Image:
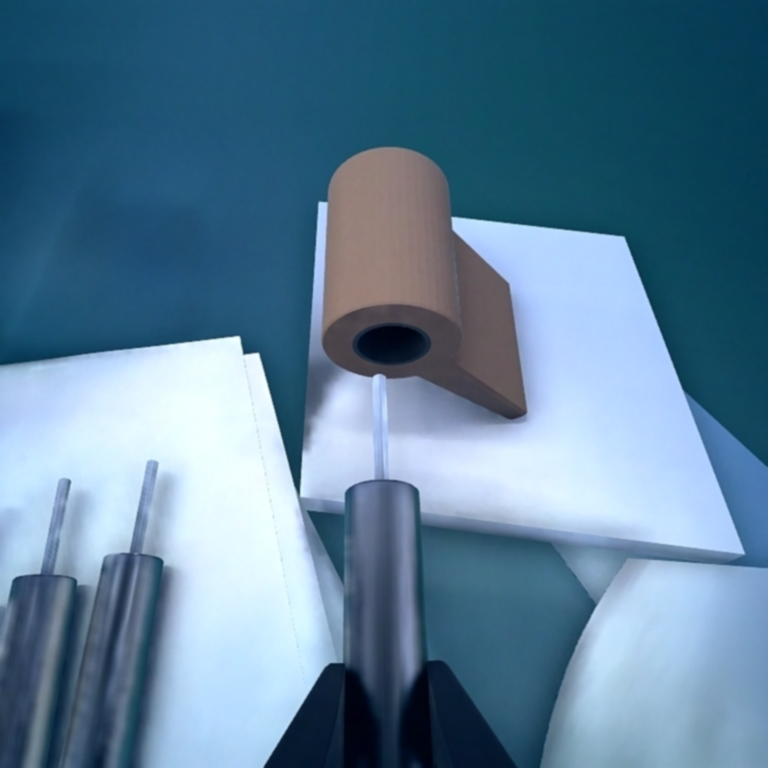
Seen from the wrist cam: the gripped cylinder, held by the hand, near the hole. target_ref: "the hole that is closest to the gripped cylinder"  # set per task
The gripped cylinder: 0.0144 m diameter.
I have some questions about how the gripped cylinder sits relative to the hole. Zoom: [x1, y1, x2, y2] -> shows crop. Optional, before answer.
[170, 240, 590, 660]
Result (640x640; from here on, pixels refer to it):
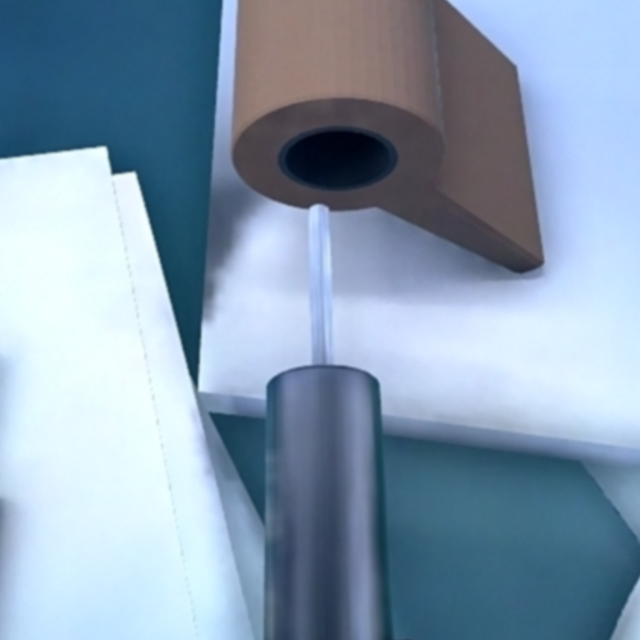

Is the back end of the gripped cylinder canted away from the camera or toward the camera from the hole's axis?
Toward

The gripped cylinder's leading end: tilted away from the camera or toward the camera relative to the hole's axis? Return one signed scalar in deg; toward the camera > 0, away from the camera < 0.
-2

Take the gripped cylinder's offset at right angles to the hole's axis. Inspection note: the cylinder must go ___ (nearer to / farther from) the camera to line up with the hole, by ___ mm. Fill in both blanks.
Farther from, 5.0 mm

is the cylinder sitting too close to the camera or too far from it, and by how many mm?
too close to the camera, 5.0 mm

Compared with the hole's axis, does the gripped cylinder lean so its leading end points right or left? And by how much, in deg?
Left, 1°

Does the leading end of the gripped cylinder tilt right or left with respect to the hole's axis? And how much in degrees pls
Left, 1°

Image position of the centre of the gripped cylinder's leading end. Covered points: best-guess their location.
(318, 208)

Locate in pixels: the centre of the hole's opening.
(337, 160)

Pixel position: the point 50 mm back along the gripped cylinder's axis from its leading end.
(327, 579)

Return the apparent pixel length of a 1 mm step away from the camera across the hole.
3.5

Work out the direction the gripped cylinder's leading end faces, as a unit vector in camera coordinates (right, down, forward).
[-0.02, -0.86, 0.51]

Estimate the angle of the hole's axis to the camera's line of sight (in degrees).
58°

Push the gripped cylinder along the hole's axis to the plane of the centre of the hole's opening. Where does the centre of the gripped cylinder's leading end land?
(318, 142)

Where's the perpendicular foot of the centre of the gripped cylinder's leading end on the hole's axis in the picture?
(339, 224)
